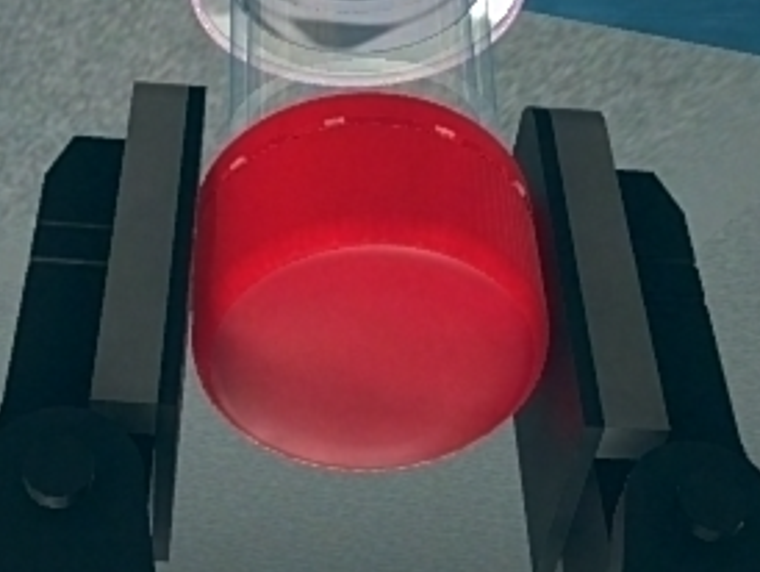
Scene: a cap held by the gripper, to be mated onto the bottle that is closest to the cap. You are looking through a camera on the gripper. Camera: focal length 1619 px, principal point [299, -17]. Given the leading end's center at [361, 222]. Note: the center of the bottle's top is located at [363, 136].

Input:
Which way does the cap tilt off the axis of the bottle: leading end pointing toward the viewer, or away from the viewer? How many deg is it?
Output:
away, 17.6 degrees
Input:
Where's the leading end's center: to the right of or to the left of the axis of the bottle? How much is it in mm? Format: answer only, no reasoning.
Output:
0 mm
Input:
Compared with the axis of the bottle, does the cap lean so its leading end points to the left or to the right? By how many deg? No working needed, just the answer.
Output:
left, 1.6 degrees
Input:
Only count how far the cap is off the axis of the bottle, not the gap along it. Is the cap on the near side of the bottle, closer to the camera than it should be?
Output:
No
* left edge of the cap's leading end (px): [194, 230]
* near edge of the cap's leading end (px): [356, 91]
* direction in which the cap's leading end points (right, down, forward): [-0.02, -0.57, 0.82]
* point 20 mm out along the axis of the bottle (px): [369, 336]
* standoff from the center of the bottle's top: 7 mm
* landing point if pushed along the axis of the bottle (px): [359, 153]
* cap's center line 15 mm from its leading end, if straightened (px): [366, 377]
